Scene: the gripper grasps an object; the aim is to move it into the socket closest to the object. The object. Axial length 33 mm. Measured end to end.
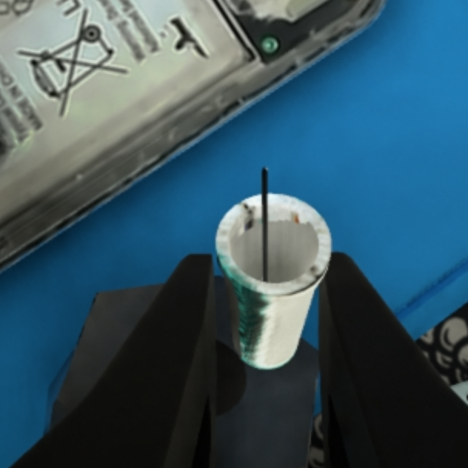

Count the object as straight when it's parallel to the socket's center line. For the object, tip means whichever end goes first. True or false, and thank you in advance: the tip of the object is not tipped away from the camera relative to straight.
False
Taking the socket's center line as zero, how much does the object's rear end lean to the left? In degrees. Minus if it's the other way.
7
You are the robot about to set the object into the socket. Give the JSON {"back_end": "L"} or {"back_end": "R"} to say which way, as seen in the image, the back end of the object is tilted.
{"back_end": "L"}
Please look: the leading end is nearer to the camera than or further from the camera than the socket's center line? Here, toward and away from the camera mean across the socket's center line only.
further
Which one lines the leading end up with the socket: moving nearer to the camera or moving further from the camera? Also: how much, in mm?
1.6 mm nearer
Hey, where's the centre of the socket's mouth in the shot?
(195, 373)
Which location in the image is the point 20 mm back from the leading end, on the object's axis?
(271, 250)
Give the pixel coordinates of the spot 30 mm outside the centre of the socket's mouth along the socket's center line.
(245, 184)
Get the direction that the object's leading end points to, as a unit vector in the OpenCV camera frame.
[-0.02, 0.69, 0.72]
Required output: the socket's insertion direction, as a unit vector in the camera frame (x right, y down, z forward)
[-0.20, 0.83, 0.52]
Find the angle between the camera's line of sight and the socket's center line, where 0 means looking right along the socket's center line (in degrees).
40
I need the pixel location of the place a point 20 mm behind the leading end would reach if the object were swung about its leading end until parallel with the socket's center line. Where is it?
(304, 214)
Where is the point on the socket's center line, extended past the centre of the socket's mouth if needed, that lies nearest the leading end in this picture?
(206, 333)
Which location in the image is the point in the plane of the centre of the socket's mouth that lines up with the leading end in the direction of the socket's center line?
(253, 380)
